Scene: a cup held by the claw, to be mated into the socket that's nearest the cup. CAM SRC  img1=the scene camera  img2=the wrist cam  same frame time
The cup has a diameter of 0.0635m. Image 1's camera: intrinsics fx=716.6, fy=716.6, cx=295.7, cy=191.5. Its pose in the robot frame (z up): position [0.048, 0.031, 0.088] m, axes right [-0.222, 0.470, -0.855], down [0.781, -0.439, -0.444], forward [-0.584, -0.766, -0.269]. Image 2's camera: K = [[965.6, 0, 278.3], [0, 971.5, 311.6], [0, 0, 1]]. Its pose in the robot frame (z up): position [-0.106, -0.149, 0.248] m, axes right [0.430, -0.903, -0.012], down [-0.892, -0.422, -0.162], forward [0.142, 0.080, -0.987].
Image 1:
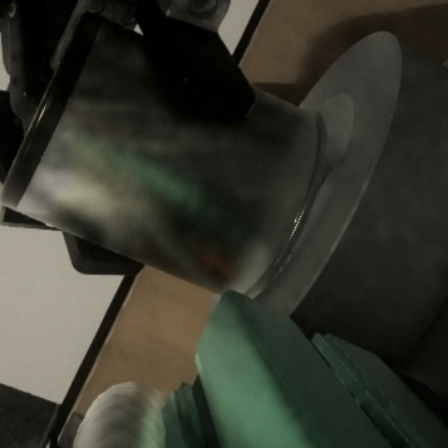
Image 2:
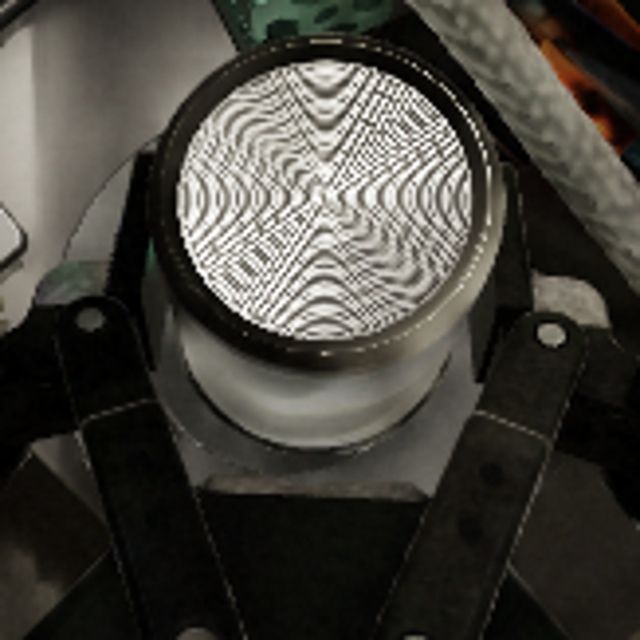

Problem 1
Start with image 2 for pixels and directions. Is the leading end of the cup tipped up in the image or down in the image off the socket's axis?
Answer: down
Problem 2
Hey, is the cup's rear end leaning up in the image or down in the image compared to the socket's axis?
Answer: up
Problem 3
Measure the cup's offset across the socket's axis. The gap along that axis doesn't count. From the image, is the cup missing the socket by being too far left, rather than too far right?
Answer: No
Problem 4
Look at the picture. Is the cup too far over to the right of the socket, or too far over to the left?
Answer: right
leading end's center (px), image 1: (270, 205)
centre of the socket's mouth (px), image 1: (292, 191)
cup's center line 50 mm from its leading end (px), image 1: (113, 135)
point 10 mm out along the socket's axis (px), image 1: (263, 176)
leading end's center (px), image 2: (314, 313)
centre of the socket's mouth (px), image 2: (285, 325)
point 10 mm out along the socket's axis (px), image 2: (285, 318)
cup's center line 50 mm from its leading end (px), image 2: (320, 236)
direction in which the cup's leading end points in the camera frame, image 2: [0.02, 0.27, 0.96]
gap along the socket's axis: 3.6 mm
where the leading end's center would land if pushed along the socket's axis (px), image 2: (314, 316)
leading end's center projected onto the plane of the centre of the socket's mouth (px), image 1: (280, 211)
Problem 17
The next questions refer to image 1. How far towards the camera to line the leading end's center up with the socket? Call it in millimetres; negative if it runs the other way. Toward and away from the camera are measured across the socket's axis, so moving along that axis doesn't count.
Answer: +1.3
